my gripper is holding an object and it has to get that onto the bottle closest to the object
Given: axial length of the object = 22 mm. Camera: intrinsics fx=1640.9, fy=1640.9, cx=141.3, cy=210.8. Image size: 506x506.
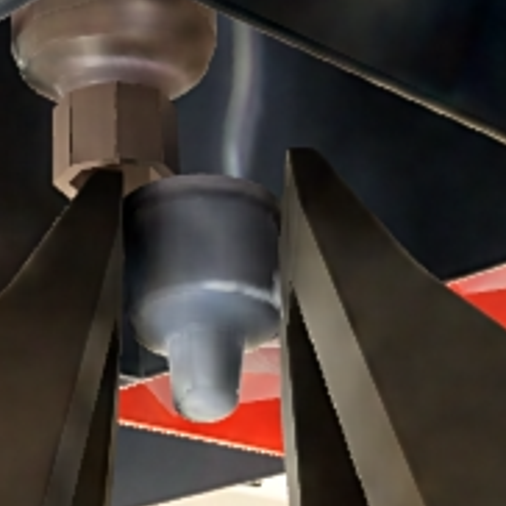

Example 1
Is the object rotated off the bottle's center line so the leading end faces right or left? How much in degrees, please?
0.9 degrees right

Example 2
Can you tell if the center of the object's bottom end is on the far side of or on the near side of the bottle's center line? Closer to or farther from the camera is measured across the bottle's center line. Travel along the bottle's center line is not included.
Far side

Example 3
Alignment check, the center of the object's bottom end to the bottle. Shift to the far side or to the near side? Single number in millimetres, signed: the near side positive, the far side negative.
1.4

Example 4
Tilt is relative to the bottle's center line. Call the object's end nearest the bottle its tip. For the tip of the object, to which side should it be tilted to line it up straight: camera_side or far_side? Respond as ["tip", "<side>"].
["tip", "camera_side"]

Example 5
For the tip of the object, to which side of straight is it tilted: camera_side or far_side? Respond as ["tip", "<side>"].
["tip", "far_side"]
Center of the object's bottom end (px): x=198, y=214
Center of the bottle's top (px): x=117, y=182
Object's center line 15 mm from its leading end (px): x=203, y=347
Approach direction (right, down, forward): [-0.03, -0.93, 0.37]
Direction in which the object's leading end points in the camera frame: [-0.01, -0.86, 0.50]
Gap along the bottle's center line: 3.2 mm
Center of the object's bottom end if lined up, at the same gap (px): x=118, y=211
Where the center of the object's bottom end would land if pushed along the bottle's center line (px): x=197, y=184
